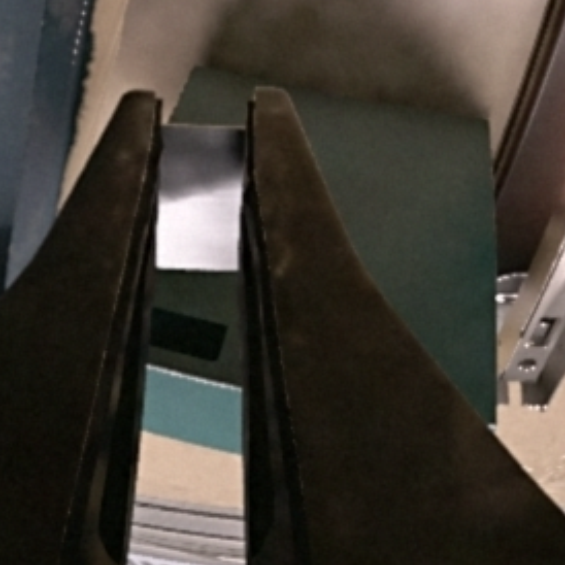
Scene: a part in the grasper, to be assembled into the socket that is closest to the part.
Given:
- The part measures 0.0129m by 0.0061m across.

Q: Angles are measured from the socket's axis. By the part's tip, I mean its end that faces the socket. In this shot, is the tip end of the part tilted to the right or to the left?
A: It's tilted to the right.
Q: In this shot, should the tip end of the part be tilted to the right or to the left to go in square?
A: It should be tilted to the left.
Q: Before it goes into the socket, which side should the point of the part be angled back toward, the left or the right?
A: It should be angled back toward the left.
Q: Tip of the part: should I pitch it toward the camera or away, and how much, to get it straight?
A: Away, 5.0°
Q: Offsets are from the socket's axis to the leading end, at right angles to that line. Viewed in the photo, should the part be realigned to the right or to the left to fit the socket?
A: Left
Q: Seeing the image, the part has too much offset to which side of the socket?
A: The right
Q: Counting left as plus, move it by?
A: 1.8 mm
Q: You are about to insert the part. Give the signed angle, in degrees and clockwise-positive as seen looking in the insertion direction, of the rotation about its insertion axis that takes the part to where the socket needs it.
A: +13.4°
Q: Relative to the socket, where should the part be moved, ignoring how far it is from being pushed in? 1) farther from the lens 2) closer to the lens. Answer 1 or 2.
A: 2
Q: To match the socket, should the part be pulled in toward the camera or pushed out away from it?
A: Pulled in
